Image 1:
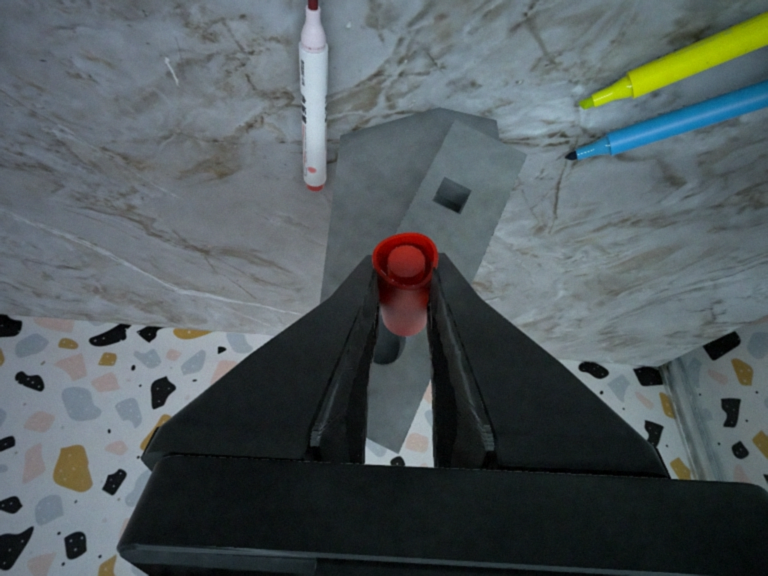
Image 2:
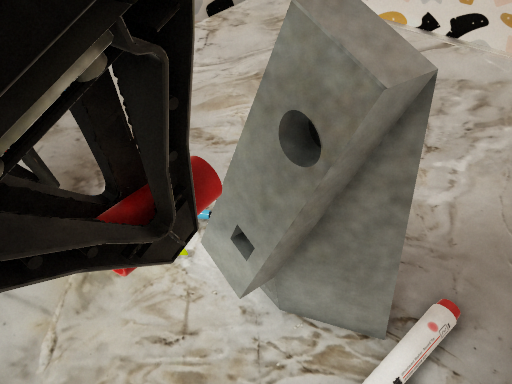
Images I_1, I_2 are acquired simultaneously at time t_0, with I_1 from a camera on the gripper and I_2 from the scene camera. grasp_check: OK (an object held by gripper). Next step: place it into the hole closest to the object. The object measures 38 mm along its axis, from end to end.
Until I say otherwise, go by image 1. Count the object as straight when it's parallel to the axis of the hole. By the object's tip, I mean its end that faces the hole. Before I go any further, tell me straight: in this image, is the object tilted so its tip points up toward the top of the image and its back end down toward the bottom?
No
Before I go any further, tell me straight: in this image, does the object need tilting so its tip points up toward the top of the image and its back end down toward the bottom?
Yes
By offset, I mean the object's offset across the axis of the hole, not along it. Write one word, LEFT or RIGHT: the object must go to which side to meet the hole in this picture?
LEFT
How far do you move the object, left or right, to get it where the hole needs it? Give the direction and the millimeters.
3 mm left
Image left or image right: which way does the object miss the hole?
Image right
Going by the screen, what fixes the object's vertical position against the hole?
Bring it lower
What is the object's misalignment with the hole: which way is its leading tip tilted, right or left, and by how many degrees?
Right, 10 degrees
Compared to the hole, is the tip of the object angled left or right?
Right.
